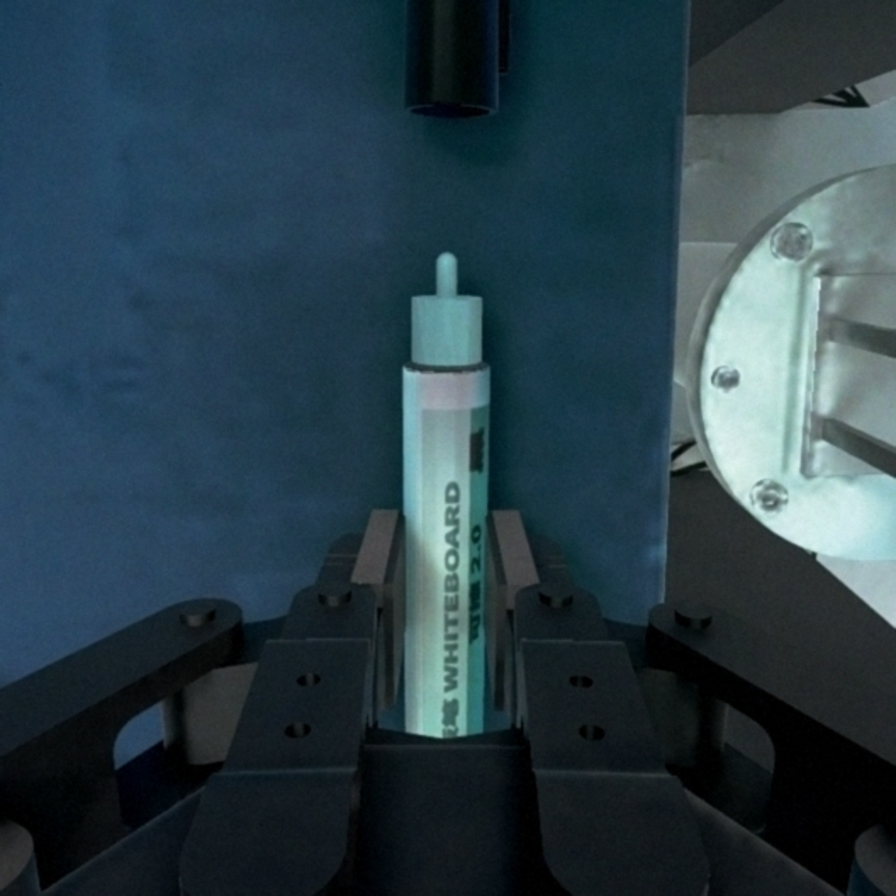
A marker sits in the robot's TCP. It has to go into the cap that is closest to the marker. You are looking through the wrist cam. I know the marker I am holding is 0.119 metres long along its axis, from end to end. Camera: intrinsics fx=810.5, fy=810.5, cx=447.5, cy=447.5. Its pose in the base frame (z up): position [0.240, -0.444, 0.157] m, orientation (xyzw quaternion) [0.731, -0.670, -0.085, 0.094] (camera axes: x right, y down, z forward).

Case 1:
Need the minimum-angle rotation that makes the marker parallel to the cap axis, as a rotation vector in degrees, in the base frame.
[0, 0, 0]
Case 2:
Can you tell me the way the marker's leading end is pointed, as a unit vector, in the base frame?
[1.00, 0.08, 0.00]
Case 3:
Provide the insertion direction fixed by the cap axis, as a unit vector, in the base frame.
[1.00, 0.08, 0.00]
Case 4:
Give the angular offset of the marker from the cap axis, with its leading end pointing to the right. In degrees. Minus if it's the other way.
-0.3
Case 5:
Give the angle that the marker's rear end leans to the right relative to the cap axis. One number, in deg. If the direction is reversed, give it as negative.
0.3
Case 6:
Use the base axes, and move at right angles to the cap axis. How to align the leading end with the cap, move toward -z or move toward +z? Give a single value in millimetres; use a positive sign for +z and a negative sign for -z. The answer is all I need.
-1.5
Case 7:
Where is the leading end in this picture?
[447, 252]
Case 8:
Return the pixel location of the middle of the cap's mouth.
[450, 111]
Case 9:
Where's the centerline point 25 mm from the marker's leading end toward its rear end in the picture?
[446, 392]
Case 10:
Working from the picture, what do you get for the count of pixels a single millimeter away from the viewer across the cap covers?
0.9
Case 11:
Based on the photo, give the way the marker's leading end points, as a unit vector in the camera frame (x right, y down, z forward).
[0.00, -0.97, -0.25]
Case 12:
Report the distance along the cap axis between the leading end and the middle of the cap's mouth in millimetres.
23.3 mm
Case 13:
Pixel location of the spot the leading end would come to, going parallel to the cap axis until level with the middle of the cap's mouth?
[448, 110]
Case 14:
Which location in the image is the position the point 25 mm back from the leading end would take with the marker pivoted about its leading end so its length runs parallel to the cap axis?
[445, 392]
